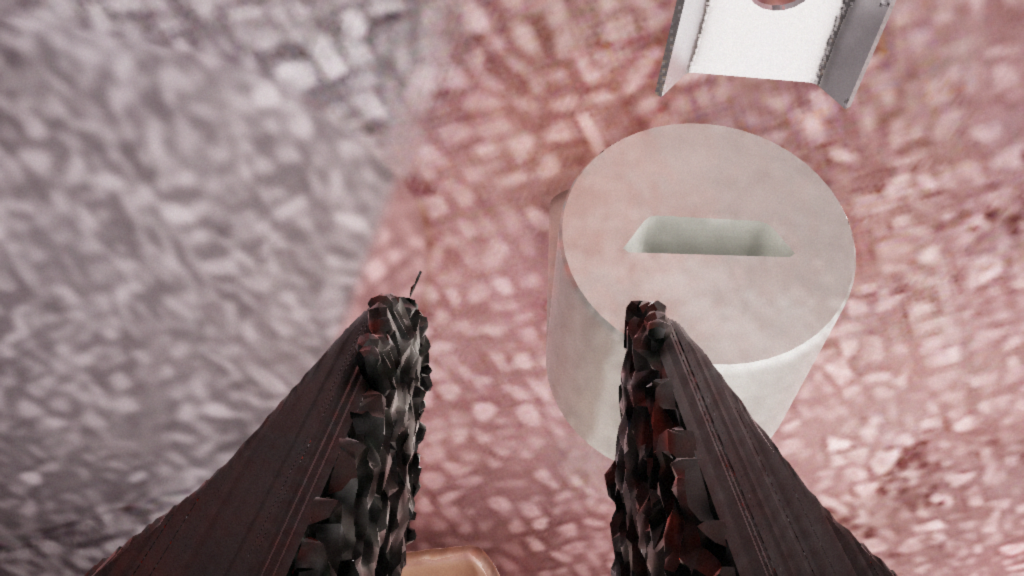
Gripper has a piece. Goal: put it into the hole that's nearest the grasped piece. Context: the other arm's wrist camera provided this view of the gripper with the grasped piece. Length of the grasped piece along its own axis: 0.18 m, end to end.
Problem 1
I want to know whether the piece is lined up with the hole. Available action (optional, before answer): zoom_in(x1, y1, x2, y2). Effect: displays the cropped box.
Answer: zoom_in(530, 0, 890, 360)
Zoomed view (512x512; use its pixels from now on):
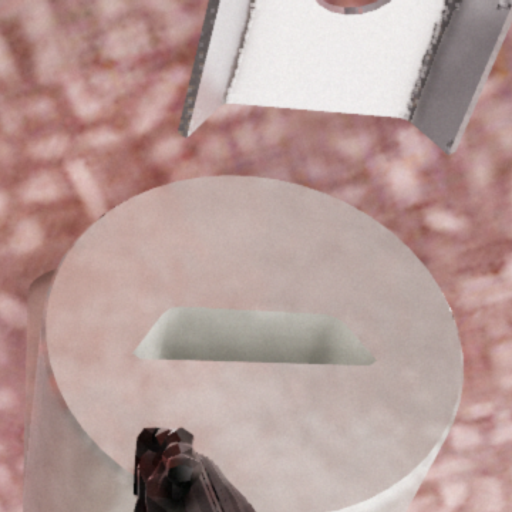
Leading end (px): (314, 123)
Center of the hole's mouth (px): (252, 335)
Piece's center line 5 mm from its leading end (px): (330, 74)
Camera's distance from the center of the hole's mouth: 15.1 cm
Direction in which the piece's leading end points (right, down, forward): [-0.07, 0.60, 0.80]
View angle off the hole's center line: 36°
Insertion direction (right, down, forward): [-0.03, 0.53, 0.85]
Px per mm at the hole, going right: 10.8
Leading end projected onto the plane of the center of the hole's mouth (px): (249, 337)
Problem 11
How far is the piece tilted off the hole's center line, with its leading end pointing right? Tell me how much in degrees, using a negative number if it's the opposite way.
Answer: -1
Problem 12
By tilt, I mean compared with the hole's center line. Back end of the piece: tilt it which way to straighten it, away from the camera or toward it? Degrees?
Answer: Toward the camera, 6°
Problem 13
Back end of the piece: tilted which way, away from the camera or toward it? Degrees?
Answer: Away from the camera, 6°
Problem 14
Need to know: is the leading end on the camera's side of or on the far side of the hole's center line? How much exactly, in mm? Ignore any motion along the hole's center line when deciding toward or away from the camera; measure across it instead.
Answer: 0 mm
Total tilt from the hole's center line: 6°
